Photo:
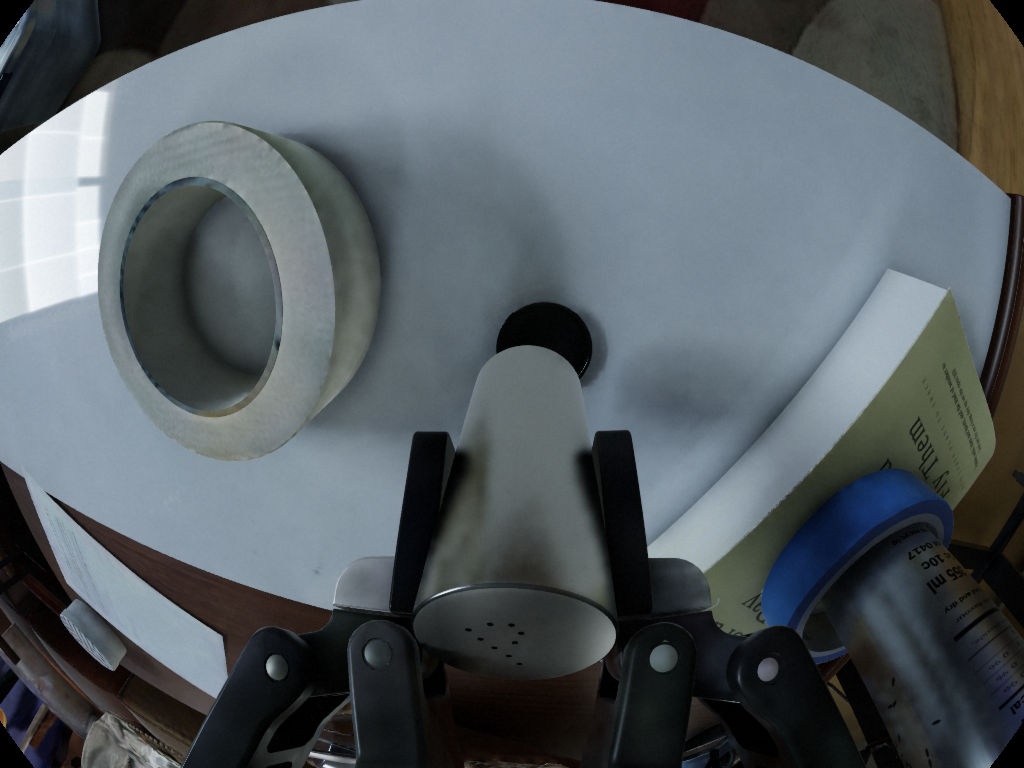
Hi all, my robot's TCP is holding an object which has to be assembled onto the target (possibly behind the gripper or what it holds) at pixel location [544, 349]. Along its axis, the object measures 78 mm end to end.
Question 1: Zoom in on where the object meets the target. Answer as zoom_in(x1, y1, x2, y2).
zoom_in(190, 208, 750, 768)
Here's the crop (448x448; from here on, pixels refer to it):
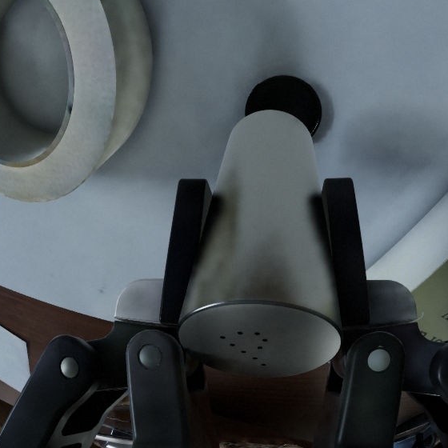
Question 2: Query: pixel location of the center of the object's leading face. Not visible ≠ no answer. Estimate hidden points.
(270, 149)
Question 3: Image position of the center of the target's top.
(283, 113)
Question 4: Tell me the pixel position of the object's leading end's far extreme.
(271, 185)
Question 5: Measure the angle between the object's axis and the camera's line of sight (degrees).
28.9
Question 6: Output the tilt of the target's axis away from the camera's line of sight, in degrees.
16.2
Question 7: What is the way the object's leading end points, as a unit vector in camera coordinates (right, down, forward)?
[0.06, -0.46, 0.89]
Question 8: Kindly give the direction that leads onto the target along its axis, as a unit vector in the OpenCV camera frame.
[0.05, -0.35, 0.93]
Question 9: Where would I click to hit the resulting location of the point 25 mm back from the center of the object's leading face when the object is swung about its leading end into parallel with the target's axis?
(269, 181)
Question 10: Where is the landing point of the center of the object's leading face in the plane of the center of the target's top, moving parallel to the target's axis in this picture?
(271, 129)
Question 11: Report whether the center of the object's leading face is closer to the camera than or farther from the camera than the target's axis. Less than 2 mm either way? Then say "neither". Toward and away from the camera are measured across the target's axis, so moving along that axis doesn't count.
farther
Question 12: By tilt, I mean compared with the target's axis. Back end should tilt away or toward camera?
toward
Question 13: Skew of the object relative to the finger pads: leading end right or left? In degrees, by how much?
1.3 degrees right
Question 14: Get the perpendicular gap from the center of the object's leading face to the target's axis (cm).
0.90
